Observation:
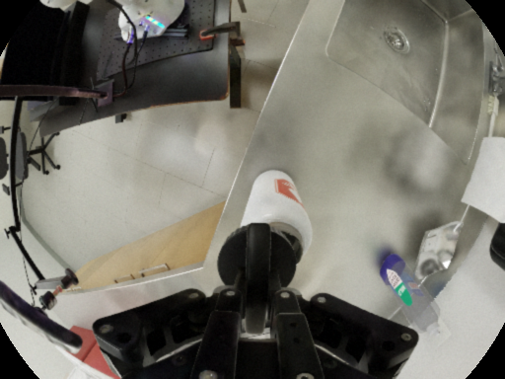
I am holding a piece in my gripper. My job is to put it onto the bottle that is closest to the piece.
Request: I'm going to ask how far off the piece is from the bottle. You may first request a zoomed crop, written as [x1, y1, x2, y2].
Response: [170, 179, 370, 379]
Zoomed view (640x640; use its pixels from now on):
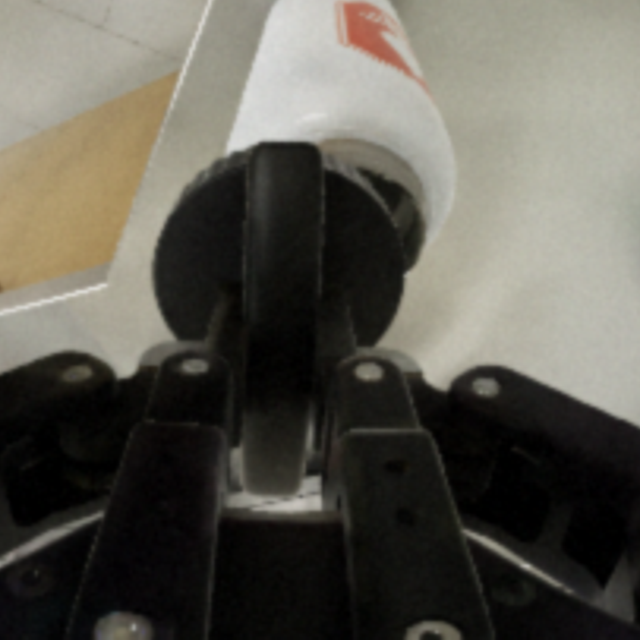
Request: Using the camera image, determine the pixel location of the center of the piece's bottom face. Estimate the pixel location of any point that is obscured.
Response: [278, 254]
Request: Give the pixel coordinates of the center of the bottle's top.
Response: [341, 240]
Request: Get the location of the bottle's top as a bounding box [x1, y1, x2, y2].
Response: [255, 165, 428, 304]
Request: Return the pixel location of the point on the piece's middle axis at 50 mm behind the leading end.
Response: [280, 336]
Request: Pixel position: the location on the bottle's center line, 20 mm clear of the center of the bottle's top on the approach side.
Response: [342, 277]
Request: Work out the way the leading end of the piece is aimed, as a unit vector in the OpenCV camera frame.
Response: [0.01, -0.03, 1.00]
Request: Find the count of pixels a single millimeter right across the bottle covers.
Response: 3.0
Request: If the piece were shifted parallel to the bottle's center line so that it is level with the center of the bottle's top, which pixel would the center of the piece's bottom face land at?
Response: [283, 216]
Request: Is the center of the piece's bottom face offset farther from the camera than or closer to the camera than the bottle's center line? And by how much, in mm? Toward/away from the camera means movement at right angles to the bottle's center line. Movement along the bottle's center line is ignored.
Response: closer, 8.9 mm
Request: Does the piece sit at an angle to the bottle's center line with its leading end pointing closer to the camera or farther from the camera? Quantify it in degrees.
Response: farther, 15°
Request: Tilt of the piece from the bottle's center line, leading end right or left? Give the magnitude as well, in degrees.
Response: left, 4°
